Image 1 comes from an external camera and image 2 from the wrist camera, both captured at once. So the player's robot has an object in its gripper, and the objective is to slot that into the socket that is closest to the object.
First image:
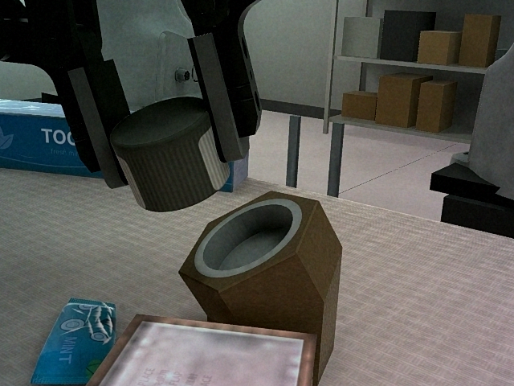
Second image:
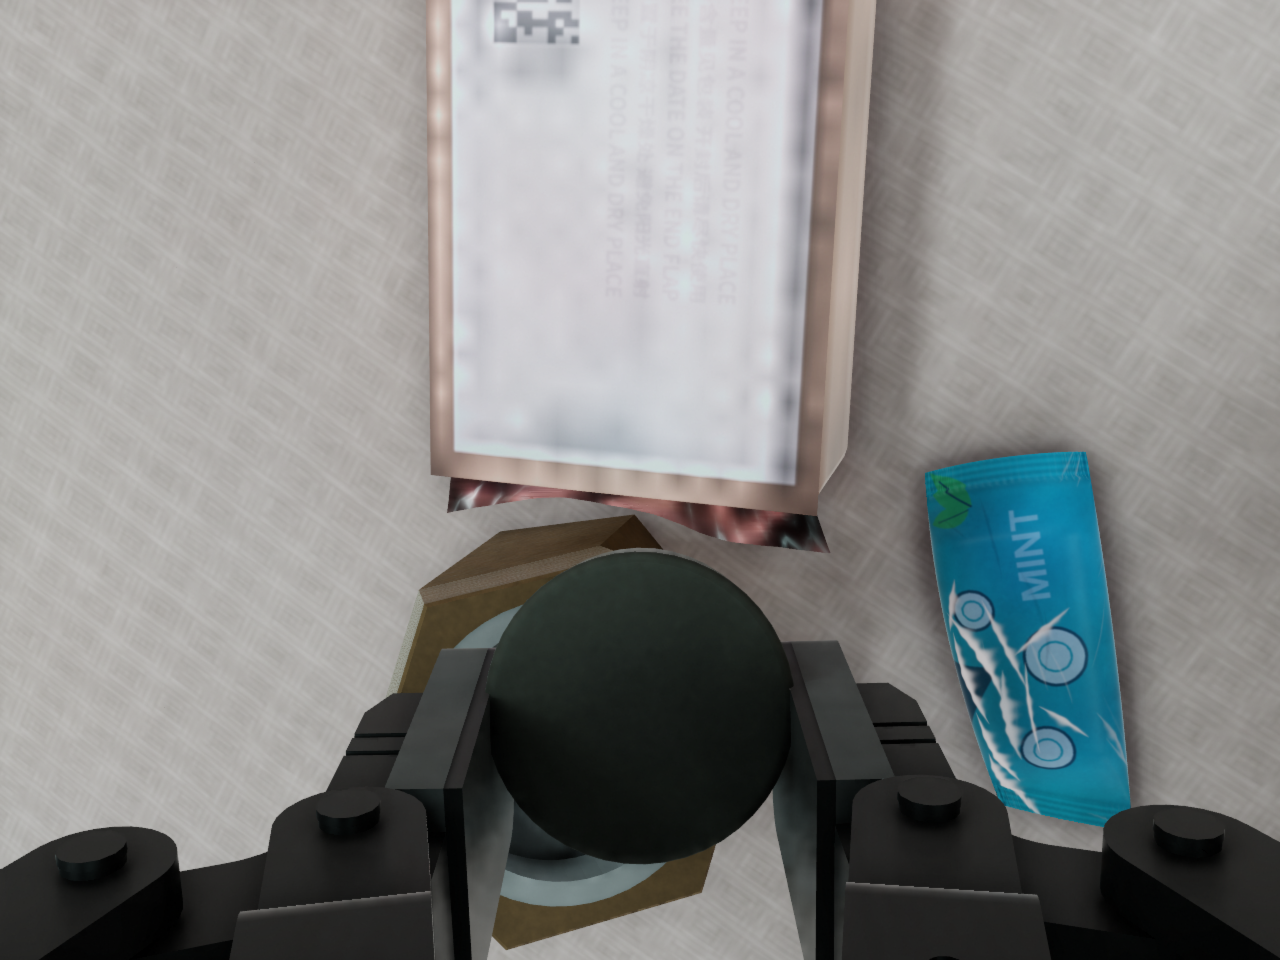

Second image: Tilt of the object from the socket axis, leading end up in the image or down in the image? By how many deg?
Down, 2 deg
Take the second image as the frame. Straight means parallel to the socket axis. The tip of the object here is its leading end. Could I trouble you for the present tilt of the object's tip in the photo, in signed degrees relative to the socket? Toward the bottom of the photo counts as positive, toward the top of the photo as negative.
+2°
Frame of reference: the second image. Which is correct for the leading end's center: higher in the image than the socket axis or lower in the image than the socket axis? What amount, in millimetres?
Higher, 15 mm
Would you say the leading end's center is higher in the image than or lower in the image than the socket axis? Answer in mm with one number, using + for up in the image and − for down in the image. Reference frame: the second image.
15
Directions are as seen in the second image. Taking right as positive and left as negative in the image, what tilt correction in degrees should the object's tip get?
-11°
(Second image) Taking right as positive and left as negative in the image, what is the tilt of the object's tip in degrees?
11°
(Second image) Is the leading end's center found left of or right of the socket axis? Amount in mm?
Right, 4 mm
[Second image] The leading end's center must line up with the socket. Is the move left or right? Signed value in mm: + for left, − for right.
4
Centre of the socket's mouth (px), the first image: (247, 235)
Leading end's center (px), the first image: (183, 184)
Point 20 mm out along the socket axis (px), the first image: (220, 191)
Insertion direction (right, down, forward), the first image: [0.44, 0.79, 0.43]
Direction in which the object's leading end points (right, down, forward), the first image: [0.26, 0.82, 0.51]
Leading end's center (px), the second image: (641, 682)
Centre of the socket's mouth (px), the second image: (566, 752)
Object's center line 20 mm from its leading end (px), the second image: (639, 704)
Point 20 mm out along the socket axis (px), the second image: (588, 784)
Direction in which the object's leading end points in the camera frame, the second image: [0.01, 0.03, 1.00]
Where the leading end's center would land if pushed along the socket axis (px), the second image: (595, 645)
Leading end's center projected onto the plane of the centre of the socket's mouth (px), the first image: (233, 264)
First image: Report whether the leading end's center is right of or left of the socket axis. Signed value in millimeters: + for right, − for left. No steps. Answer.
-9
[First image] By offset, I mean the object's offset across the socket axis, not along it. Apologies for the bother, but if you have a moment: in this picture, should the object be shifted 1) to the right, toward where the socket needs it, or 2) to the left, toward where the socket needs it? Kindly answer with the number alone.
1
